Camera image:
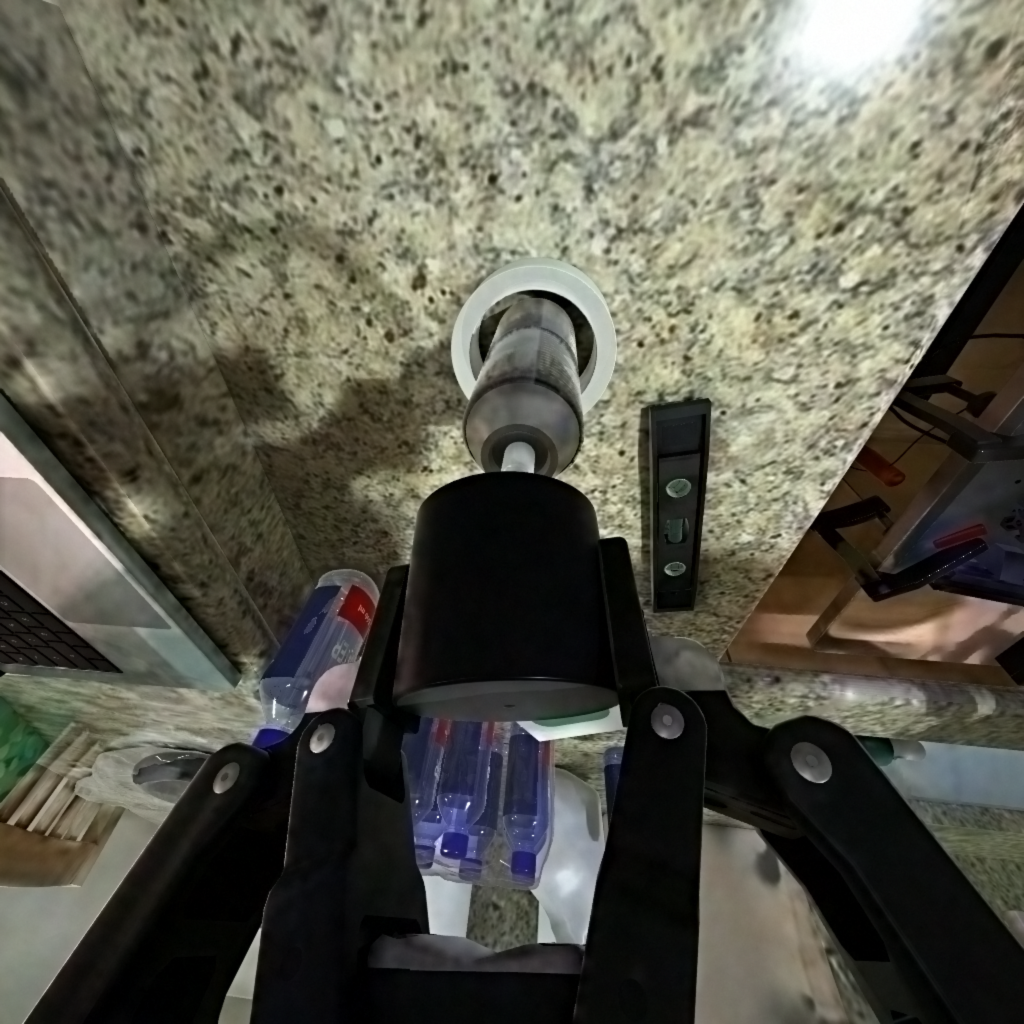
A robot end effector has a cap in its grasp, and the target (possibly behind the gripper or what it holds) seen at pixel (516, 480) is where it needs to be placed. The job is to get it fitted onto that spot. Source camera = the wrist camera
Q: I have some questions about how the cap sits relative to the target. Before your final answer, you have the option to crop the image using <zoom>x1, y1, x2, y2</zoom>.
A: <zoom>350, 400, 640, 690</zoom>
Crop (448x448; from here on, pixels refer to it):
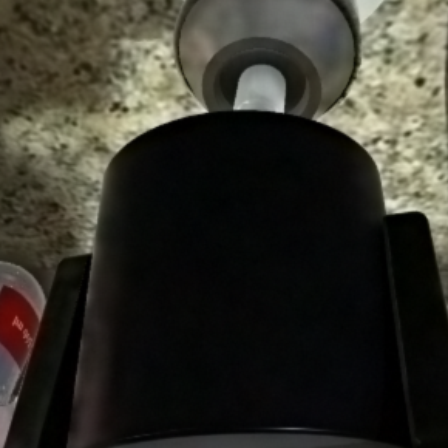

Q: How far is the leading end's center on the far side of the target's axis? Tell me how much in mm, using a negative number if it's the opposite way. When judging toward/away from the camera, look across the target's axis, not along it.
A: -5.7

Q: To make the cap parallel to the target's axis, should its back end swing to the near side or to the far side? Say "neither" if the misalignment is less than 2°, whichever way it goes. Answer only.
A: near side

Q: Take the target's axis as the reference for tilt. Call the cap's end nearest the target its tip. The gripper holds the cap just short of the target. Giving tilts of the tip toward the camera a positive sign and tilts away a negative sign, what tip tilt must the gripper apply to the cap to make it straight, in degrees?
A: -15°

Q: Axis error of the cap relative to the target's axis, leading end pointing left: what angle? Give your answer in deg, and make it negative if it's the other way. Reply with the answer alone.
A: 8

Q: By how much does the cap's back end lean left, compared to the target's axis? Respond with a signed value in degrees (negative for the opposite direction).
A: -8

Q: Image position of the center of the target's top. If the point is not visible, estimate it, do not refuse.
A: [256, 123]

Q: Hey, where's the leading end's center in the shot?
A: [242, 198]

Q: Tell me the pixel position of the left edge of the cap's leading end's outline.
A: [102, 194]

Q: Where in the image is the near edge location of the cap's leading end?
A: [260, 108]

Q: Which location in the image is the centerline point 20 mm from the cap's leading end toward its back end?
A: [243, 297]

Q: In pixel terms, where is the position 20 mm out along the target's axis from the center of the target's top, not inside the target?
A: [249, 179]

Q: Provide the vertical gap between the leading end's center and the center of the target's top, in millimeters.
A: 32.1 mm

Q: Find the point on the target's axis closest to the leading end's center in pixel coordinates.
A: [243, 220]

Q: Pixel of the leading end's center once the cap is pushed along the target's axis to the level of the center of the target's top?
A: [255, 102]
